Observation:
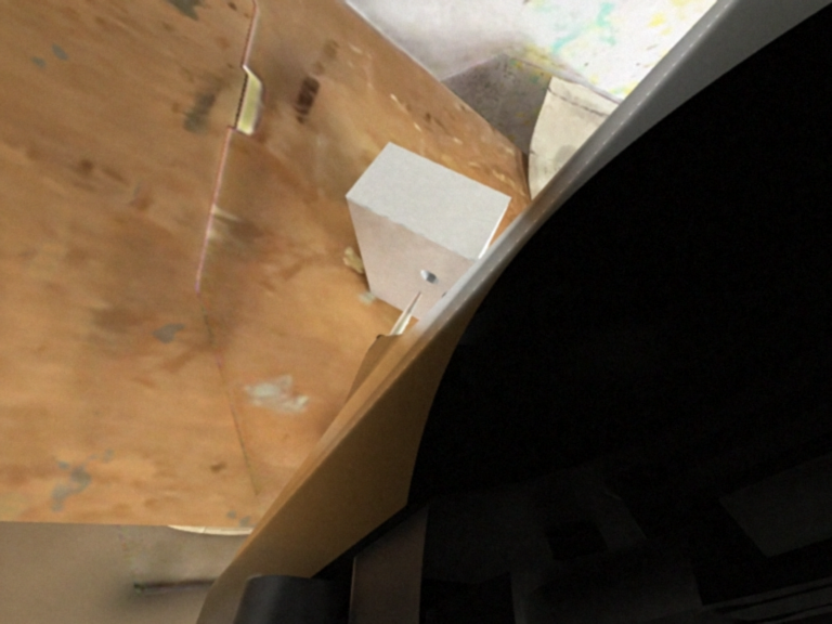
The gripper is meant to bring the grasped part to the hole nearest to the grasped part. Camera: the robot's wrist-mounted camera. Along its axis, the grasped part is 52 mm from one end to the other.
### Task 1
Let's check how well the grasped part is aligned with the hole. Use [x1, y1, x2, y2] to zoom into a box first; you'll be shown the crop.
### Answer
[380, 230, 490, 340]
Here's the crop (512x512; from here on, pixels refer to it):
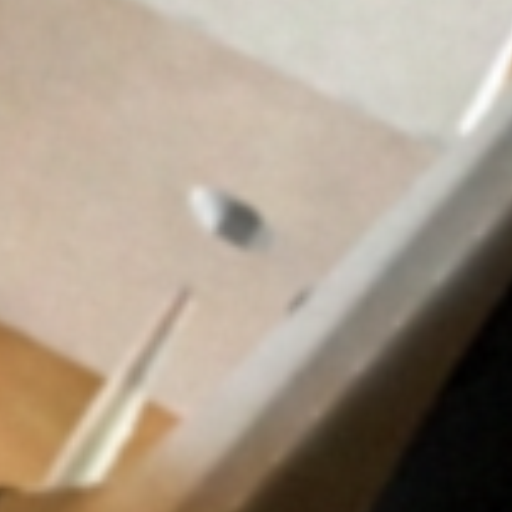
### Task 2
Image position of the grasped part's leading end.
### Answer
(189, 286)
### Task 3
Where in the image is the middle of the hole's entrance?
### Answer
(232, 221)
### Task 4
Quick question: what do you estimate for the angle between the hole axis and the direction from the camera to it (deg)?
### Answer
64 degrees
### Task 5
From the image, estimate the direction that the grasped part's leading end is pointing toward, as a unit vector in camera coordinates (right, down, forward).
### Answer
[0.47, -0.81, 0.36]
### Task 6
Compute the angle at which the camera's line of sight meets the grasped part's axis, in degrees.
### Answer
65 degrees
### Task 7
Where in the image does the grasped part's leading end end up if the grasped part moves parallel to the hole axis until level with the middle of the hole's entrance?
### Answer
(226, 226)
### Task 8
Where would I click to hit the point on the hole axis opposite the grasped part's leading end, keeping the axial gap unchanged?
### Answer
(195, 282)
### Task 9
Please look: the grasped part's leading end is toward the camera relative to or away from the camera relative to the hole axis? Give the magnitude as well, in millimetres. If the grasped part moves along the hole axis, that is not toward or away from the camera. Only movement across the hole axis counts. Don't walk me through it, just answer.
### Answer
Away, 2 mm
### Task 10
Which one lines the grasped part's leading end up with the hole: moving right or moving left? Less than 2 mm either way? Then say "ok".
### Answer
ok
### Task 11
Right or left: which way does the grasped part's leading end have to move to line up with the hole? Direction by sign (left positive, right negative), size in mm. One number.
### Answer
0
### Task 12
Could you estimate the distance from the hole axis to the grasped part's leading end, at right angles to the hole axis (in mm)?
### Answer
2 mm
